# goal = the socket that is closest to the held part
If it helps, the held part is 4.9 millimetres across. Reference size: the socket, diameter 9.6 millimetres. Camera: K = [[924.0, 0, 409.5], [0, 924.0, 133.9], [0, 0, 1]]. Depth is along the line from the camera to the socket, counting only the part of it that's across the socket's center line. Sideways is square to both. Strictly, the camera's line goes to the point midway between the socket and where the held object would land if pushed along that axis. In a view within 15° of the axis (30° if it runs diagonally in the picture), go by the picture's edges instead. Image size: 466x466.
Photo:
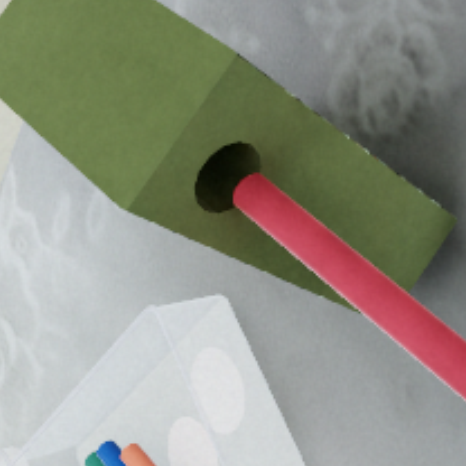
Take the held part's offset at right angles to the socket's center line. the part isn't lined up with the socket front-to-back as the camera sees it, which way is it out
back, away from the camera
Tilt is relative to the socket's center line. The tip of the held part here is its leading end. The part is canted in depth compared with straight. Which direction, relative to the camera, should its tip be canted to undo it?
Away from the camera
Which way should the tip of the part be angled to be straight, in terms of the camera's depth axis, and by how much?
Away from the camera, 9.5°
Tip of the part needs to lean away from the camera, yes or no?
Yes
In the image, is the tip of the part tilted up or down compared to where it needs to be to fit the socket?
up
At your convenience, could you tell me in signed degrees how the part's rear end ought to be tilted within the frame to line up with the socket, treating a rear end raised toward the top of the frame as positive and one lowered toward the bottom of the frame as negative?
+1.7°
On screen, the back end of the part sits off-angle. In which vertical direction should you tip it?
Up
